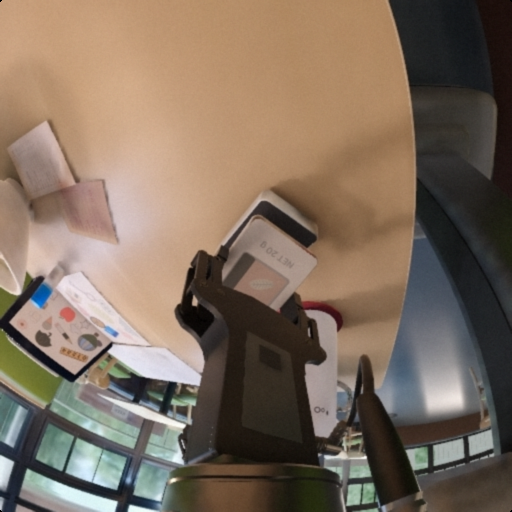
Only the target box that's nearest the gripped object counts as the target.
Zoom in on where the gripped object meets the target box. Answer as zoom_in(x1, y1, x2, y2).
zoom_in(140, 160, 370, 390)
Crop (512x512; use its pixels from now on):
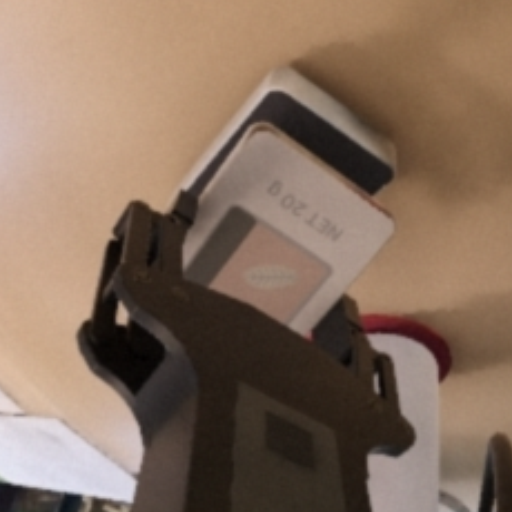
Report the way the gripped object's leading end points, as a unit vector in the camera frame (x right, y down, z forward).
[-0.02, -0.35, 0.94]
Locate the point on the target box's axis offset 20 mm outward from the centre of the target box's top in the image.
(262, 235)
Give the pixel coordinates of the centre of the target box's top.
(270, 200)
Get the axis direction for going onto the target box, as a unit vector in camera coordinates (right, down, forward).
[0.16, -0.67, 0.73]
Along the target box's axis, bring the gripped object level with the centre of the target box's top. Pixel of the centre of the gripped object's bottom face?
(267, 211)
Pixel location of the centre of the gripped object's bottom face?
(256, 262)
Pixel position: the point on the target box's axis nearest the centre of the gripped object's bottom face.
(258, 251)
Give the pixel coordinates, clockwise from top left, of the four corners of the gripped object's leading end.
(258, 114), (397, 215), (254, 380), (123, 304)
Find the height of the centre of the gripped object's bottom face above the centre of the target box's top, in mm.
28.0 mm
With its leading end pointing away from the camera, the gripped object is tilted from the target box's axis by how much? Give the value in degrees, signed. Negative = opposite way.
23.7
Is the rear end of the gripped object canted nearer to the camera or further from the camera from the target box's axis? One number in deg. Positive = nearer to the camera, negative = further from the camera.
23.7
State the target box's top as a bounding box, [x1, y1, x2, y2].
[156, 80, 403, 287]
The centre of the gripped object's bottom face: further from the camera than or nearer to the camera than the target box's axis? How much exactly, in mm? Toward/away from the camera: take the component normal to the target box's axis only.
Further, 6.2 mm
